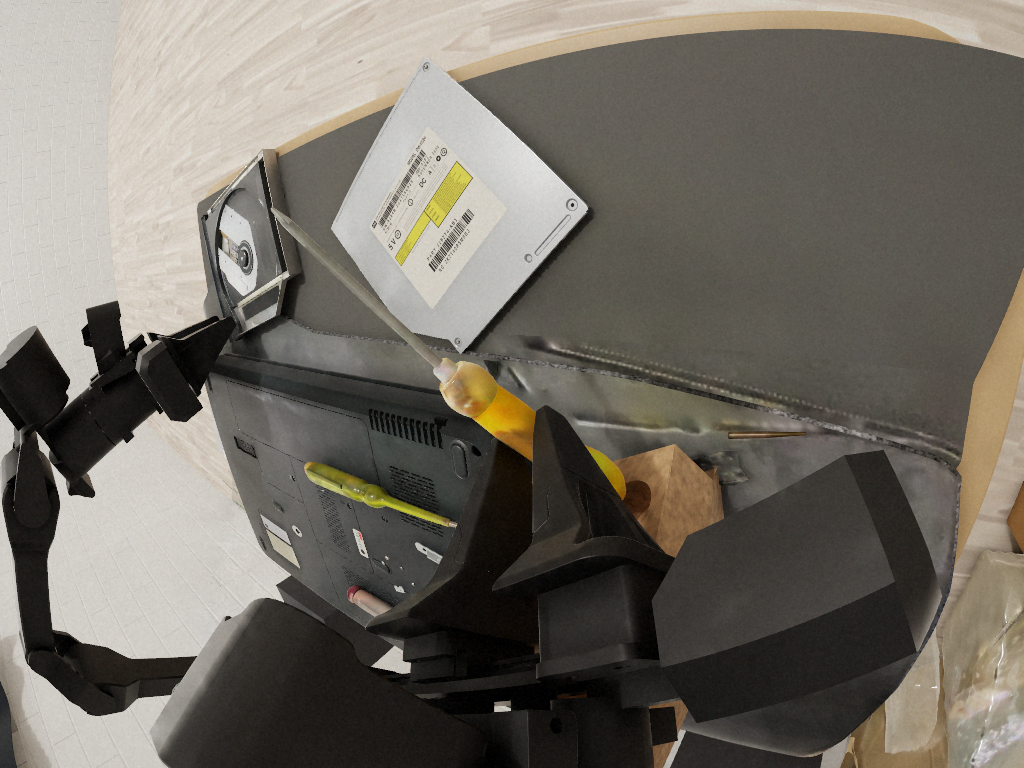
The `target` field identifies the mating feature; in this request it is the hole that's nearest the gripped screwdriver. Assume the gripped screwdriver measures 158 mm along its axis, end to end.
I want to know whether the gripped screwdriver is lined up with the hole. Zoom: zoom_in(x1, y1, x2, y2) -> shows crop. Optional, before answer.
zoom_in(470, 380, 680, 590)
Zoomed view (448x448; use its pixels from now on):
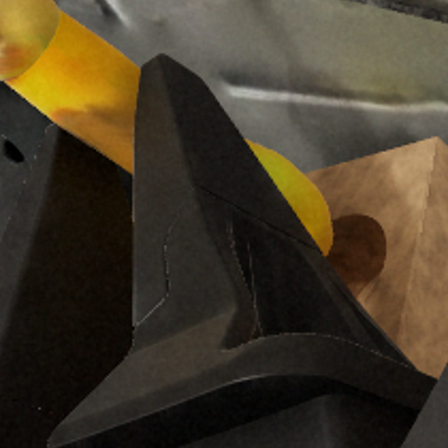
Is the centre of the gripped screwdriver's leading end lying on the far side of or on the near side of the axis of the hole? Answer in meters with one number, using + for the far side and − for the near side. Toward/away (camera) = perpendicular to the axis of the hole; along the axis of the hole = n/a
0.007
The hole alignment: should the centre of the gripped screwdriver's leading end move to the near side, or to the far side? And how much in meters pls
near side, 0.007 m
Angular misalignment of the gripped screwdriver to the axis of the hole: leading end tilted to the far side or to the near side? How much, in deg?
0°
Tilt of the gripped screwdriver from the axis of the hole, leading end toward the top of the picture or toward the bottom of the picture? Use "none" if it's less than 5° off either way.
none
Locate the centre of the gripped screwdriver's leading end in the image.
(308, 249)
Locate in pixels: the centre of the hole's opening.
(334, 268)
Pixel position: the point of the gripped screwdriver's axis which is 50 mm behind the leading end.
(113, 98)
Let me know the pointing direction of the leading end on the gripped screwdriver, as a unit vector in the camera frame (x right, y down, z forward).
[0.73, 0.59, 0.35]
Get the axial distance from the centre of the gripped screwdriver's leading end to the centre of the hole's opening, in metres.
0.002 m
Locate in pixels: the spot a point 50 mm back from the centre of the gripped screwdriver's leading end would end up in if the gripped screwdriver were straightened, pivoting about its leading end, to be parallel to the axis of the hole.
(110, 102)
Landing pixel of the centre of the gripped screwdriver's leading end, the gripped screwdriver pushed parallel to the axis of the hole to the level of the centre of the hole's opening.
(315, 254)
